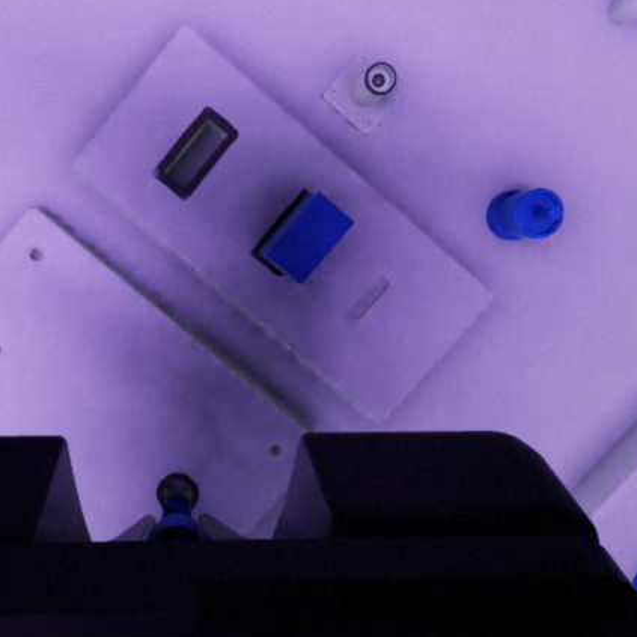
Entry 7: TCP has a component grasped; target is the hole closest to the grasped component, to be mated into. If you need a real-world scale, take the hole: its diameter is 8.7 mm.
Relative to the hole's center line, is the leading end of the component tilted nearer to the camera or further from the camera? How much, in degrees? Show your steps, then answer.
If it were straight, the component would be seen about 26° from end-on
It's seen about 22° from end-on
Its back end leans 26 - 22 = 4° nearer to the camera, so its leading end points further from the camera
Final answer: further, 4°

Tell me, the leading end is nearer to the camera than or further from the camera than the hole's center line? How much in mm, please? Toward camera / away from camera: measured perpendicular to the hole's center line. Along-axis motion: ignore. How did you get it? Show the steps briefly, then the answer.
Leading end at [176, 506], hole at [177, 493]
Gap along the axis ≈ 2.7 mm
Pushed straight in, it lands at [176, 502]
Its miss has a component of 9.1 px further from the camera
Scale that way ≈ 3.18 px/mm
Offset = 9.1 / 3.18 = 2.9 mm
Final answer: further, 2.9 mm

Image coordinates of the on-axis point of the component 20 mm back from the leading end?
[176, 536]

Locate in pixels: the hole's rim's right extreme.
[192, 494]

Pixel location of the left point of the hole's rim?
[162, 493]

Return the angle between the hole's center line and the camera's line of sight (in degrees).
25°

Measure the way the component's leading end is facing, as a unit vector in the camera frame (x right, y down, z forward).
[-0.03, -0.05, 1.00]
